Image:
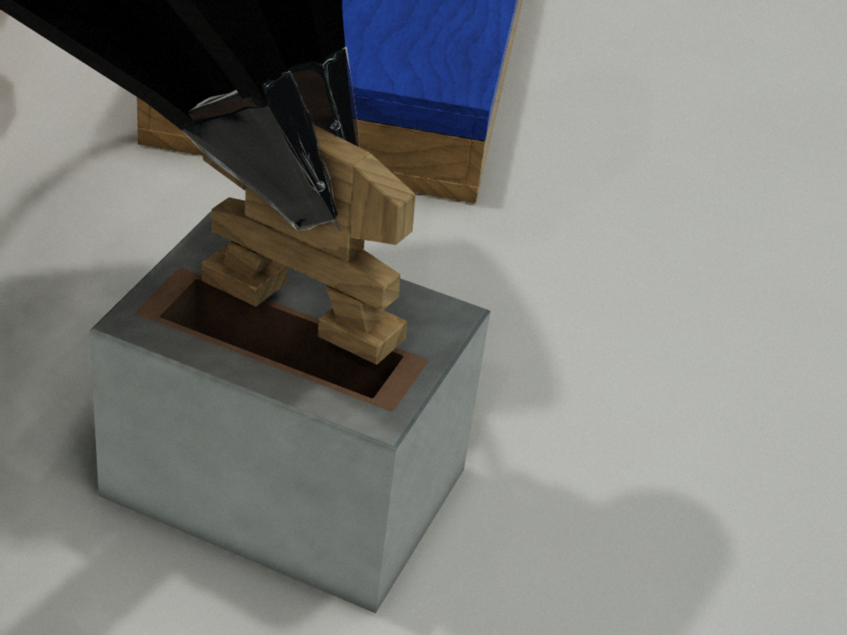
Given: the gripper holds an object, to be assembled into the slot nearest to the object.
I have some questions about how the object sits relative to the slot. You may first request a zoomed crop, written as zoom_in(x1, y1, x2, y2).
zoom_in(100, 130, 540, 570)
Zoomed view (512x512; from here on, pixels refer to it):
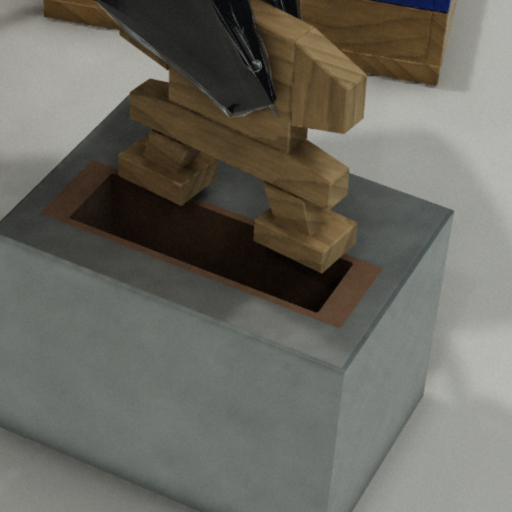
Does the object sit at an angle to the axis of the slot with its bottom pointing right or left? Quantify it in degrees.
1.6° right
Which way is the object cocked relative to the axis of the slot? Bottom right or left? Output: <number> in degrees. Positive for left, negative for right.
-1.6
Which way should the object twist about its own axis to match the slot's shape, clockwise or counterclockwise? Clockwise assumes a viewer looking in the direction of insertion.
counterclockwise
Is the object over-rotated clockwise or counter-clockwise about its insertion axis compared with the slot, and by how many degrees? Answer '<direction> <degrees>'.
clockwise 9.2
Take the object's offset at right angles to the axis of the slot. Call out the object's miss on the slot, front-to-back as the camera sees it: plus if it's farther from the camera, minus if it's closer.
+5.0 mm
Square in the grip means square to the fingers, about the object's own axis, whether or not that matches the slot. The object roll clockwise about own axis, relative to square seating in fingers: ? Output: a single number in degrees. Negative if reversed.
-0.5
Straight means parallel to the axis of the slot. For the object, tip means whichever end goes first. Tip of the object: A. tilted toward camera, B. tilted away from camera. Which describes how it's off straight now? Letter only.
A
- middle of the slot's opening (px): (210, 240)
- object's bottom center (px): (234, 209)
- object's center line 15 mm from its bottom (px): (236, 142)
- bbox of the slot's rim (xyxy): [68, 173, 353, 313]
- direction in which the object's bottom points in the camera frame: [-0.07, 0.78, 0.62]
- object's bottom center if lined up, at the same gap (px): (211, 225)
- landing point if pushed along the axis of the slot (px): (234, 223)
